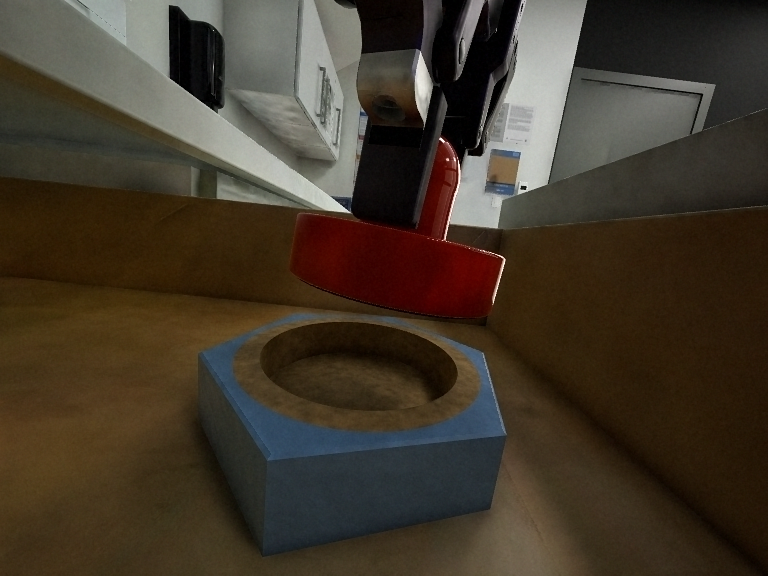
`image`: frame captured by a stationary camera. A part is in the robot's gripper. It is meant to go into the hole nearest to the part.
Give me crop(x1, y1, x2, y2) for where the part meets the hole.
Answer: crop(160, 80, 610, 530)
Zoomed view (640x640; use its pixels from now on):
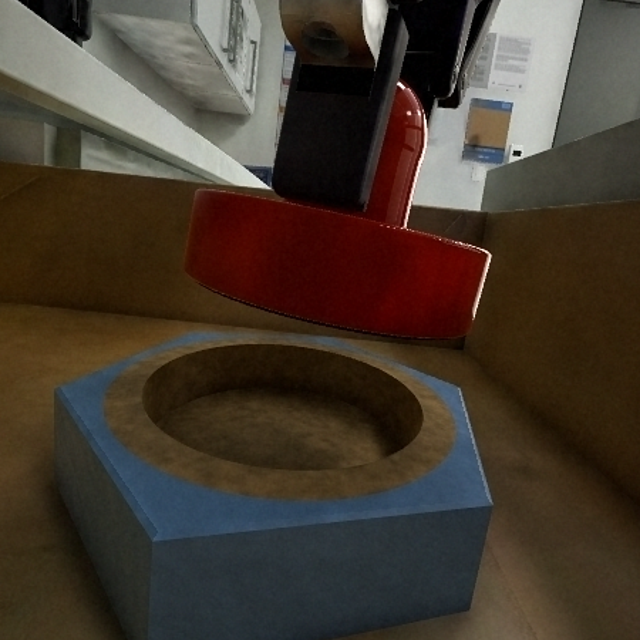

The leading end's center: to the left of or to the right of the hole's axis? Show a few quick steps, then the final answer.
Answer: Leading end at (326, 295), hole at (287, 386)
Gap along the axis ≈ 27.5 mm
Pushed straight in, it lands at (314, 390)
Its miss has a component of 27.0 px to the right
Scale that way ≈ 3.53 px/mm
Offset = 27.0 / 3.53 = 7.6 mm
=> Right

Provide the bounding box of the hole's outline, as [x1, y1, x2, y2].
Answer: [143, 344, 423, 469]

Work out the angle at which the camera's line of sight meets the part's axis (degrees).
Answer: 81°
